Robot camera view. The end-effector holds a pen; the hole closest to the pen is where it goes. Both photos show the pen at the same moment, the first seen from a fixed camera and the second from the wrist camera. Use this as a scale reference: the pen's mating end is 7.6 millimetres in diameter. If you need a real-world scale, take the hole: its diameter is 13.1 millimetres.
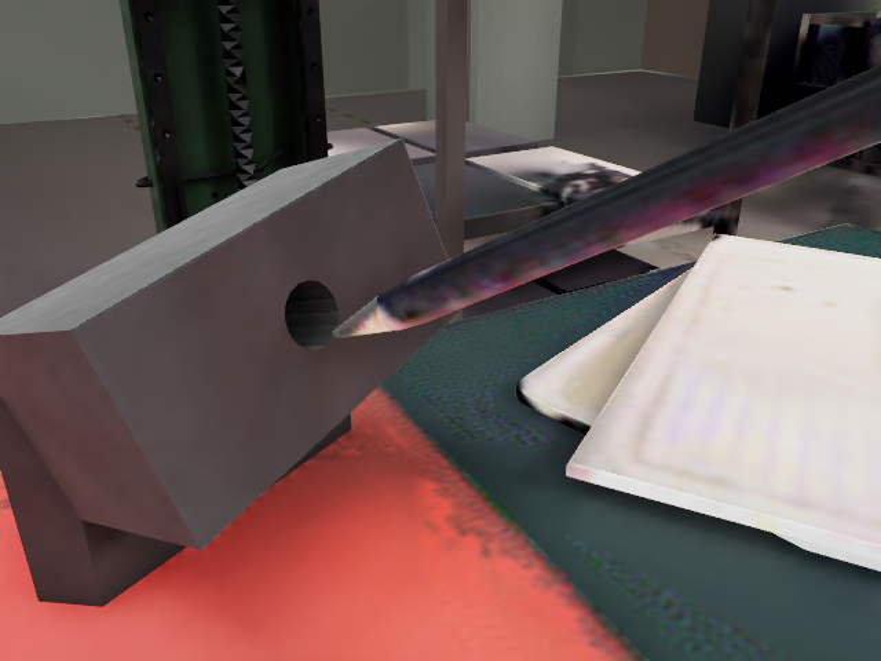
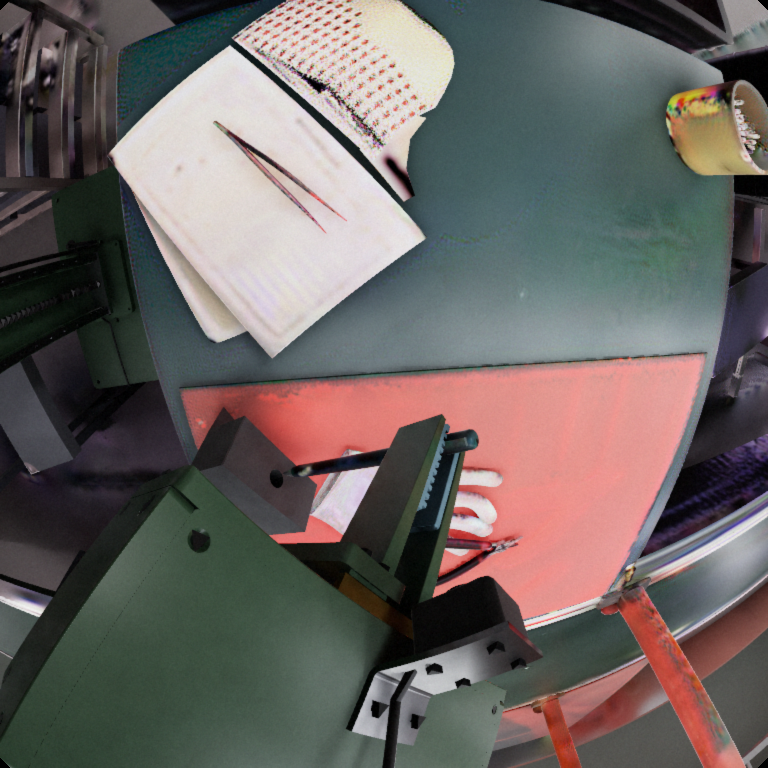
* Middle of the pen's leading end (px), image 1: [335, 334]
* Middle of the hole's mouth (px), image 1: [312, 315]
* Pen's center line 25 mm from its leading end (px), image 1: [439, 290]
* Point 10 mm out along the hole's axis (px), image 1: [350, 312]
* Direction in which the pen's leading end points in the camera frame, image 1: [-0.76, 0.29, 0.59]
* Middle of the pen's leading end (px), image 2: [284, 473]
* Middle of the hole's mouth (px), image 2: [276, 478]
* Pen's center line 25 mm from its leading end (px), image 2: [305, 470]
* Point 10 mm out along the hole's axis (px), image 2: [287, 476]
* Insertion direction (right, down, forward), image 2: [-0.87, 0.30, 0.40]
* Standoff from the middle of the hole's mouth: 4.8 mm
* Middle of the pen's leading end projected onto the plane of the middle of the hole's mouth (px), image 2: [278, 474]
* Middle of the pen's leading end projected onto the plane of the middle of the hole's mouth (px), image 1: [317, 335]
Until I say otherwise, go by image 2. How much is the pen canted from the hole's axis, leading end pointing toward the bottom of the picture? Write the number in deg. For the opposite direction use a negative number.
-2.5
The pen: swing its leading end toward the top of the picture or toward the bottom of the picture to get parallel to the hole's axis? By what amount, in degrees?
2.5° down
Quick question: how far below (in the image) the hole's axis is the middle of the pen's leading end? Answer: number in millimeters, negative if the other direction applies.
-2.2
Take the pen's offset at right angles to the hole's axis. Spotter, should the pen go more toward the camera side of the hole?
Yes
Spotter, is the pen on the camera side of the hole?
No
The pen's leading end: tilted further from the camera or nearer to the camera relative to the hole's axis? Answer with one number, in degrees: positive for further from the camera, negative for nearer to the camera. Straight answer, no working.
14.9
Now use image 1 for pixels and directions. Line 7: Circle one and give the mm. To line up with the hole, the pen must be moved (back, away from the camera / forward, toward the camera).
Forward, toward the camera, 1.0 mm
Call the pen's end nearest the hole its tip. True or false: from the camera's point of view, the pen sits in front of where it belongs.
False
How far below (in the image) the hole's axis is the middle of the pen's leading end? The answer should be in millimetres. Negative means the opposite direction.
3.7
